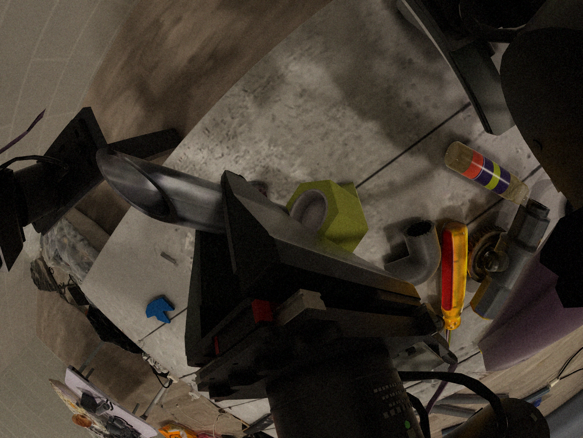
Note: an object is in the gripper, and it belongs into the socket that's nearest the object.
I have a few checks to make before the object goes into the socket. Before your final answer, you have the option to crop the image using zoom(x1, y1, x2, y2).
zoom(80, 130, 340, 390)
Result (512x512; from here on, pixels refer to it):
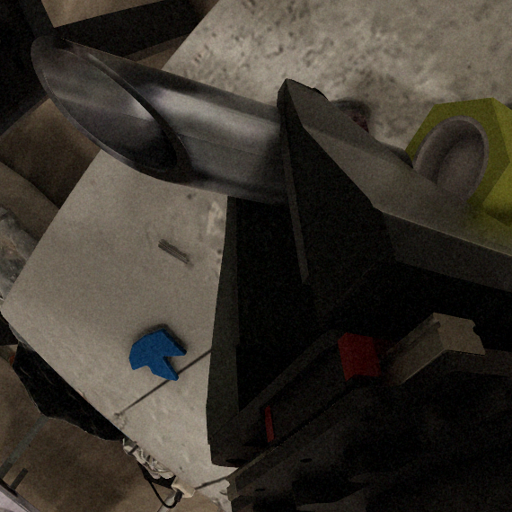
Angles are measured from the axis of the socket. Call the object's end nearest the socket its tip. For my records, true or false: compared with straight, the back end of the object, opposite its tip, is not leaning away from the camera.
True
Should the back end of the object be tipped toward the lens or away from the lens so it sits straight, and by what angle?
Away from the lens, 2°
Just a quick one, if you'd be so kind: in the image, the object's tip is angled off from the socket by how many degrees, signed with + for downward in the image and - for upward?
-6°
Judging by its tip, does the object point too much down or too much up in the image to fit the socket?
up
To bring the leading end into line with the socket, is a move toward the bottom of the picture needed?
No
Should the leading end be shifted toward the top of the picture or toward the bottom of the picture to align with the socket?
Up
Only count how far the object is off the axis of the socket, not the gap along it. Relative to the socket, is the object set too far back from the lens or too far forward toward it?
Too far back from the lens, 15.4 mm.
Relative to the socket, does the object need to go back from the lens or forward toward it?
Forward toward the lens, 15.4 mm.
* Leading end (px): [385, 185]
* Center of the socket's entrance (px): [447, 163]
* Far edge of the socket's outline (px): [419, 152]
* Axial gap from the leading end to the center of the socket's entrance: 0.58 cm
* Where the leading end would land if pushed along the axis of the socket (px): [398, 191]
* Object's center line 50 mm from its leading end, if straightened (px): [249, 128]
